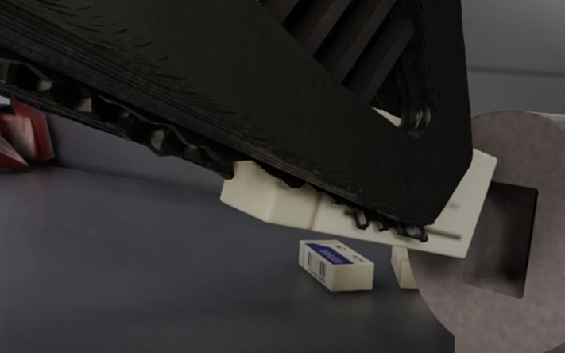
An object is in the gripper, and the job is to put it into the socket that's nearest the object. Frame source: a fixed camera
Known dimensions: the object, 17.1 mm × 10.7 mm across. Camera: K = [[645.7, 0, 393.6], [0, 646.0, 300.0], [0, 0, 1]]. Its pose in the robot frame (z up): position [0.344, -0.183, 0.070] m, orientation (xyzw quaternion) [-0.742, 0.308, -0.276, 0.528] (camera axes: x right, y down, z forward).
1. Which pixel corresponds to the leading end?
(457, 201)
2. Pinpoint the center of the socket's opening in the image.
(498, 238)
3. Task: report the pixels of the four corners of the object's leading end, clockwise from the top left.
(449, 145), (499, 158), (466, 259), (419, 241)
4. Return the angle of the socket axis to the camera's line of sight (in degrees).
33°
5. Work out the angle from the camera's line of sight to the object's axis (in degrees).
37°
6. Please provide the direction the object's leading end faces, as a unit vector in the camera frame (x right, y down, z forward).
[0.65, 0.05, 0.76]
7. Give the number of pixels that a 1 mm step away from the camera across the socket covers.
4.8
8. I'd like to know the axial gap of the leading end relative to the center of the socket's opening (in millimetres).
8.4 mm
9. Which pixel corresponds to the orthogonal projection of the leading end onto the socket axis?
(471, 243)
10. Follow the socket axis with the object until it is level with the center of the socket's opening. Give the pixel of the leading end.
(485, 199)
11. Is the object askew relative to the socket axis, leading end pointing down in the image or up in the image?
down
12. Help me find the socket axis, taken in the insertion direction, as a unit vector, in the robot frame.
[1.00, 0.00, 0.00]
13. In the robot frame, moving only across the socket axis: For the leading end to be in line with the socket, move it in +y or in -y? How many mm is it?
-y, 3.8 mm
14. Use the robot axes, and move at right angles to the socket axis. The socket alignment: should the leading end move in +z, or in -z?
-z
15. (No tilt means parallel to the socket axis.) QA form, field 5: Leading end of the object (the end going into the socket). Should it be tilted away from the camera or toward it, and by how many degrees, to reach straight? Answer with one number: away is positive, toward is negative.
-2°
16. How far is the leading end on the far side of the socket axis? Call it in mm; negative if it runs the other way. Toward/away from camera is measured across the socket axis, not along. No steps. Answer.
+1.8
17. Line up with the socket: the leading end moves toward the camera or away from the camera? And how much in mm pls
toward, 1.8 mm
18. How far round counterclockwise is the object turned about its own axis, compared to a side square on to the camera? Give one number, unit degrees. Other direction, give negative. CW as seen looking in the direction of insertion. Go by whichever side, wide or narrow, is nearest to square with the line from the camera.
-1
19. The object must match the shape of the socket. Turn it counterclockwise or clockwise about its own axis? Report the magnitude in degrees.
counterclockwise, 6°
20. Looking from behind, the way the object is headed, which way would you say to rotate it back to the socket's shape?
Counterclockwise.
